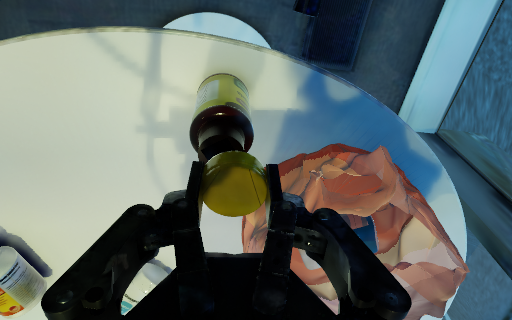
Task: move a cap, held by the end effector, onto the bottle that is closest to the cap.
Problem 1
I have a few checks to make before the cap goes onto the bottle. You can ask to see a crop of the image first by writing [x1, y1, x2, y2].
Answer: [180, 100, 300, 220]
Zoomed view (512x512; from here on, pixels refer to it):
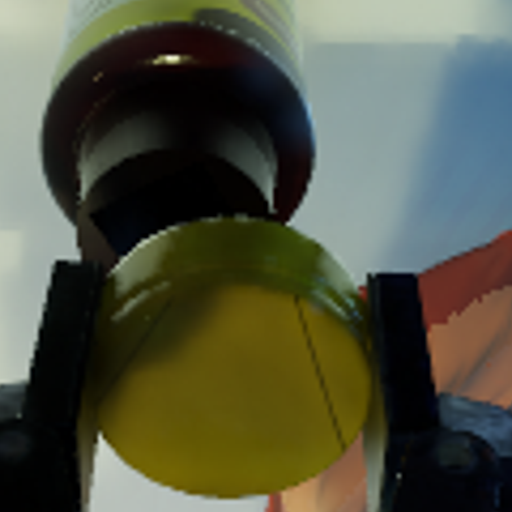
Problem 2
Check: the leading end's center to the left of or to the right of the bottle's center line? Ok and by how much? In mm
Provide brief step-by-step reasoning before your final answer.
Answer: Leading end at (231, 329), bottle at (175, 235)
Gap along the axis ≈ 28.2 mm
Pushed straight on, it lands at (228, 227)
Its miss has a component of 52.8 px to the right
Scale that way ≈ 6.09 px/mm
Offset = 52.8 / 6.09 = 8.7 mm
Final answer: right, 8.7 mm
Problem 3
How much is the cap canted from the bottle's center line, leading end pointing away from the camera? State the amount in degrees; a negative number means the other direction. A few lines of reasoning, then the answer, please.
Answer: Leading end at (231, 329)
10 mm back along its center line: (231, 372)
If it were straight, that would be at (232, 371)
The difference has a component of 0.9 px further from the camera
At about 5.54 px/mm, that's 0.9 / 5.54 = 0.2 mm
Its back end leans asin(0.2 / 10) = 1° that way, so its leading end points nearer to the camera
Final answer: -1
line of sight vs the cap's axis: 38 deg
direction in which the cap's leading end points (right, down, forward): [-0.06, -0.57, 0.82]
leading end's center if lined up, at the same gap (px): (172, 338)
